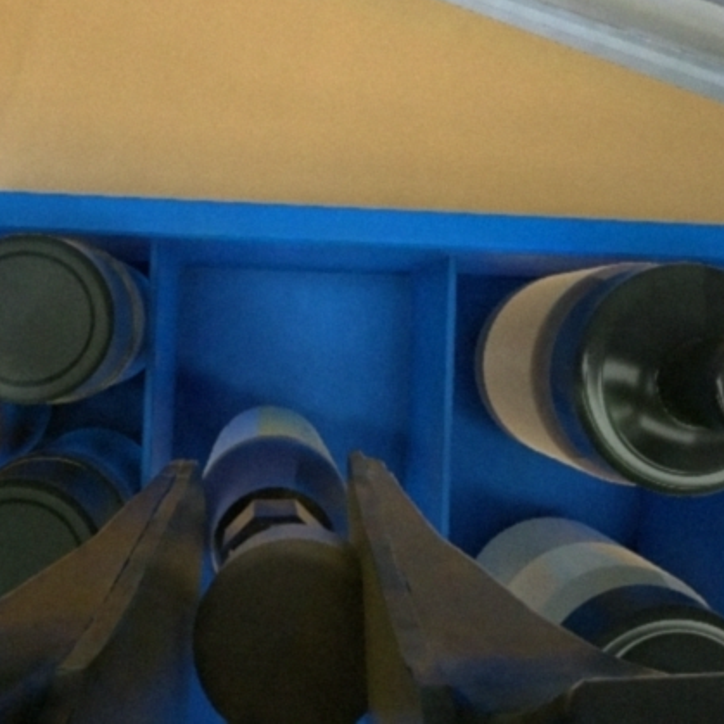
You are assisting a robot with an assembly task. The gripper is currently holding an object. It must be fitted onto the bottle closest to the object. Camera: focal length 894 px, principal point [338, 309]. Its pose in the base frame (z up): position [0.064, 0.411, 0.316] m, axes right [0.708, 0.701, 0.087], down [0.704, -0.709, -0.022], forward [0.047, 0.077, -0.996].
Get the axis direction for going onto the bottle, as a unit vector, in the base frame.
[0.00, 0.00, -1.00]
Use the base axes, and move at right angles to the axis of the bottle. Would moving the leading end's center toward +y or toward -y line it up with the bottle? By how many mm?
-y, 2.2 mm
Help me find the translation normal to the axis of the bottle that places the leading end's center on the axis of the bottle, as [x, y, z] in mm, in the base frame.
[-1.5, -2.2, 0.0]
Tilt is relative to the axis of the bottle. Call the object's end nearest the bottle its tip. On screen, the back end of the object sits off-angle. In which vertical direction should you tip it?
Down
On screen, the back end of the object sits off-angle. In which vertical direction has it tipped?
Up
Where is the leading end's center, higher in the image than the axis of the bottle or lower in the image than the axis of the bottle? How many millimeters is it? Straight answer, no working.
higher, 0.5 mm
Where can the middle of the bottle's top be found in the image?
[276, 569]
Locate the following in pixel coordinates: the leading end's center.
[296, 613]
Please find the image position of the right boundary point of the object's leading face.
[383, 612]
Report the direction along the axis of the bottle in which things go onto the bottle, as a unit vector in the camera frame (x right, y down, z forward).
[-0.09, 0.02, 1.00]
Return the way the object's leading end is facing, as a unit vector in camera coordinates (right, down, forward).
[-0.03, 0.13, 0.99]
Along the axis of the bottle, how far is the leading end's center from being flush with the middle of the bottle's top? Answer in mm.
27.0 mm
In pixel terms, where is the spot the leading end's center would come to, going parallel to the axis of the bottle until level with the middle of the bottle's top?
[290, 566]
